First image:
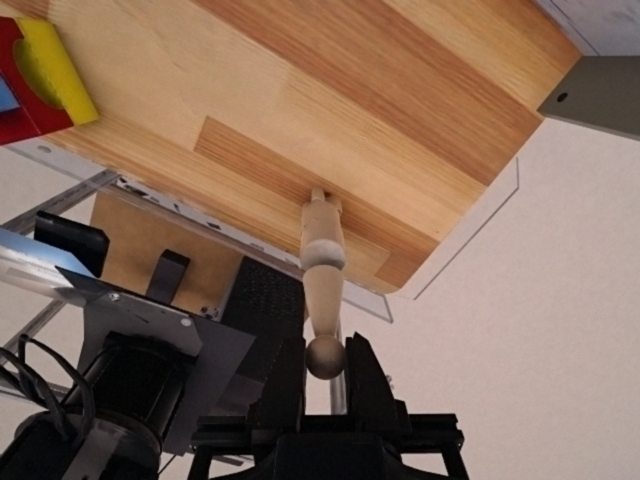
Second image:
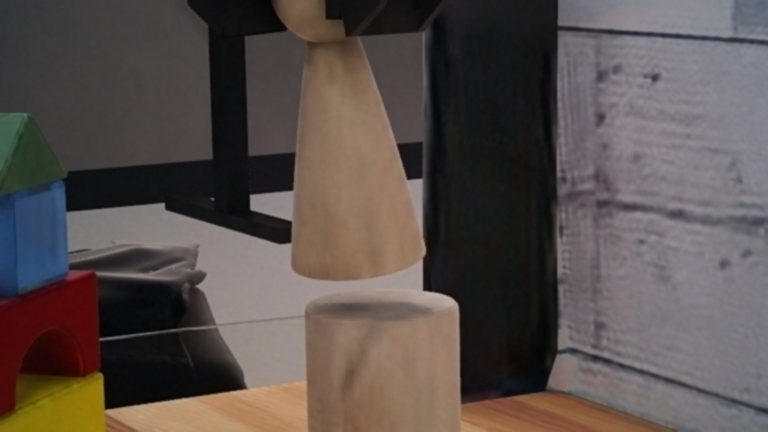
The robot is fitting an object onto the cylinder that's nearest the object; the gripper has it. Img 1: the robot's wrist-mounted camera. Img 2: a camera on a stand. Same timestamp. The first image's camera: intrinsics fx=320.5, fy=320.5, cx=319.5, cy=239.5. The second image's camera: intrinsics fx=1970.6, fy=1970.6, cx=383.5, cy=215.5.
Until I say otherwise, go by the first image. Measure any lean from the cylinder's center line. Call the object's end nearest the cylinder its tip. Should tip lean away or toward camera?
away
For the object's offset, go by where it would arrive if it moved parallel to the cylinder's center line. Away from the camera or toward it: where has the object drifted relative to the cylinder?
Away from it
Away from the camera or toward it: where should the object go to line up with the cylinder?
Toward it
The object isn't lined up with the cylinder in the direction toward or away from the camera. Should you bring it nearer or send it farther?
Nearer
